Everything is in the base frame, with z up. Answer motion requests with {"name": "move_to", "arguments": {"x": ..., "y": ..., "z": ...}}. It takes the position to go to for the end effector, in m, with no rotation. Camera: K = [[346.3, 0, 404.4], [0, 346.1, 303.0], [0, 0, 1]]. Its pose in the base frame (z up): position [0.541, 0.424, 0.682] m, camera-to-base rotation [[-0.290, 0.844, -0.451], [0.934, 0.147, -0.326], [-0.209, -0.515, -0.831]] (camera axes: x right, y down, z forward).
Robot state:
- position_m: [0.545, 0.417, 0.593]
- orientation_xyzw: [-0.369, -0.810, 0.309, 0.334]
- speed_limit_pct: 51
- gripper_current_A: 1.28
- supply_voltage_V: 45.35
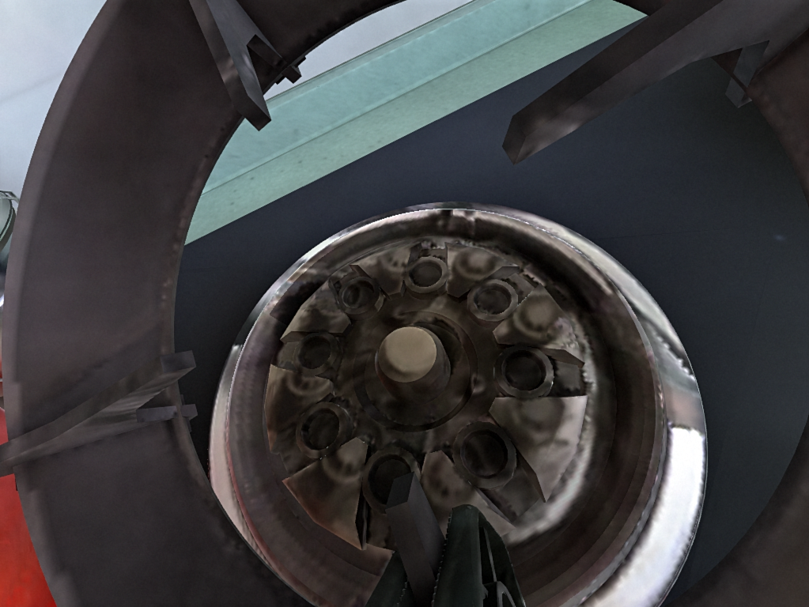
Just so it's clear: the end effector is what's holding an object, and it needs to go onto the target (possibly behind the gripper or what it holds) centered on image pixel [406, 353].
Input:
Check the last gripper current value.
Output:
1.28 A
